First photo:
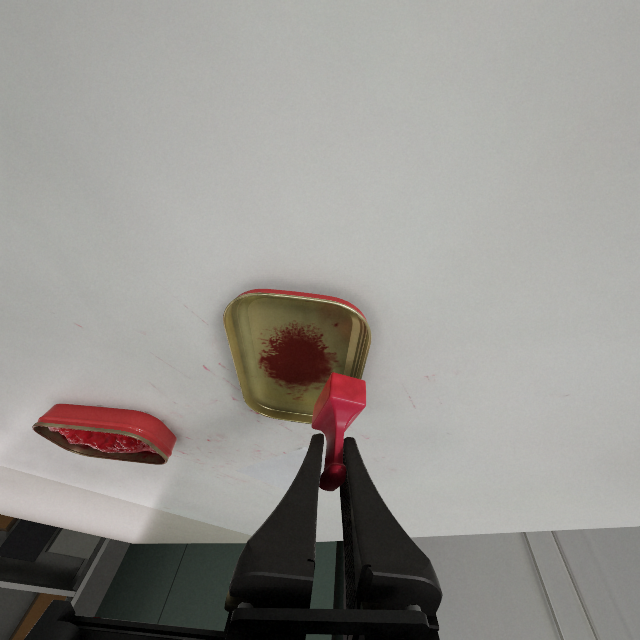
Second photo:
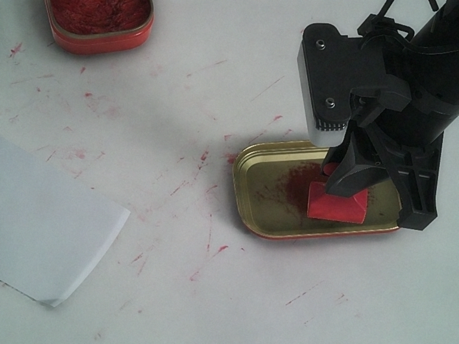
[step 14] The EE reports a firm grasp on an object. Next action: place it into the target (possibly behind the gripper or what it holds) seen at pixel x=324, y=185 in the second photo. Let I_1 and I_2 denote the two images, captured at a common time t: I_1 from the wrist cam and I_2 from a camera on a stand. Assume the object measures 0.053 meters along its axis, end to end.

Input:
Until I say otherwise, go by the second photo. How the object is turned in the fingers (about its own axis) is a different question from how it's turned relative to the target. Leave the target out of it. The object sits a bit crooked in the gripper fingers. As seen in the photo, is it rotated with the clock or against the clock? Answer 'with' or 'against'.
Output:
with
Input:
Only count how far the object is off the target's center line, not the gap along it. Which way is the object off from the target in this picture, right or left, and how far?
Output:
Right, 11.9 mm
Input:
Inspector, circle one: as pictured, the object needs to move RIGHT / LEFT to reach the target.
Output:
Left
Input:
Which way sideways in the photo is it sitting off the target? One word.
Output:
right
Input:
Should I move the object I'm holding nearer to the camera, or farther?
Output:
I should move it farther.
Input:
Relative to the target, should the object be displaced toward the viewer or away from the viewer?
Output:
Away from the viewer
